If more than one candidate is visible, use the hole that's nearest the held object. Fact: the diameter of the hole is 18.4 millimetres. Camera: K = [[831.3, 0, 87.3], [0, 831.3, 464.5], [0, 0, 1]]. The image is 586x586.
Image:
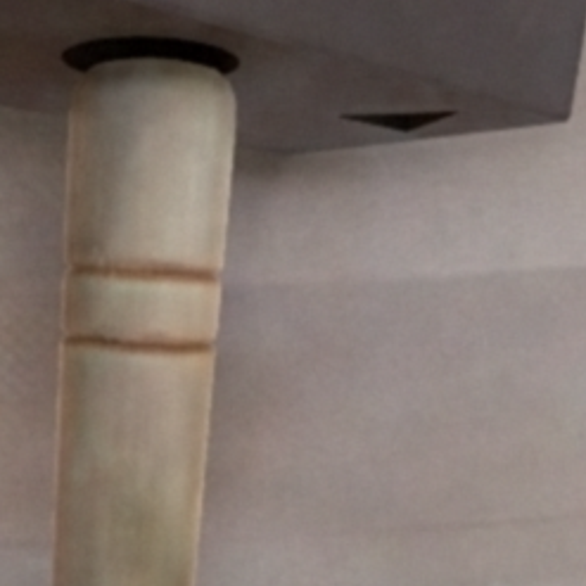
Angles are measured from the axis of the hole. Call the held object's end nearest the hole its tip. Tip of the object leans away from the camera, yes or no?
No

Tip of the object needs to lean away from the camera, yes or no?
Yes
